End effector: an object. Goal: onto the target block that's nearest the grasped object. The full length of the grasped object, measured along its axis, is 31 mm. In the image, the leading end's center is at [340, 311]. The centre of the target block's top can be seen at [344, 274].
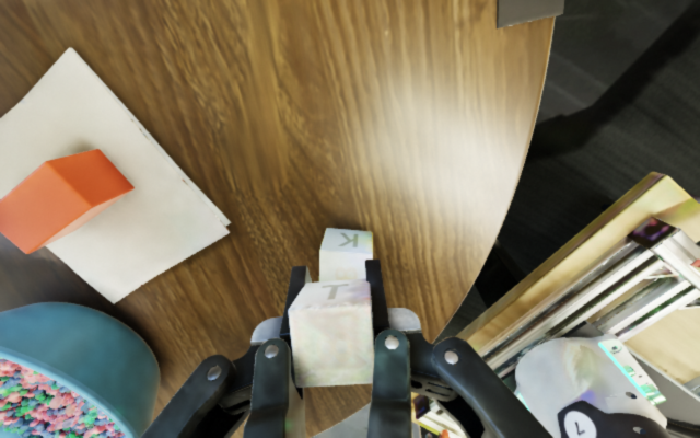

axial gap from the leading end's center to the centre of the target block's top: 33.5 mm
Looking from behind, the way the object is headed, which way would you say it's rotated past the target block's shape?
Counterclockwise.
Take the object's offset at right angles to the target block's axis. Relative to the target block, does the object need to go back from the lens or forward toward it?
Back from the lens, 3.9 mm.
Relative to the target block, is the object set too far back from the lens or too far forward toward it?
Too far forward toward the lens, 3.9 mm.
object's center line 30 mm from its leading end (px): [332, 345]
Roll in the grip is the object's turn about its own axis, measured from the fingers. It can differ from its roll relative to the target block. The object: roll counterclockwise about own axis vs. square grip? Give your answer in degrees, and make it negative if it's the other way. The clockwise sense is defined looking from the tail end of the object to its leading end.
-1
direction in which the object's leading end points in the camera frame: [0.06, -0.08, 0.99]
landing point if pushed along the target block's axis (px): [345, 269]
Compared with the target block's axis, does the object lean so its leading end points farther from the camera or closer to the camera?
farther
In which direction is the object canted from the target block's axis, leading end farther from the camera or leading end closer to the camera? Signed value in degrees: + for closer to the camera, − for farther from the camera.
-20
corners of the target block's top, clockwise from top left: [319, 250], [373, 254], [368, 297], [318, 293]
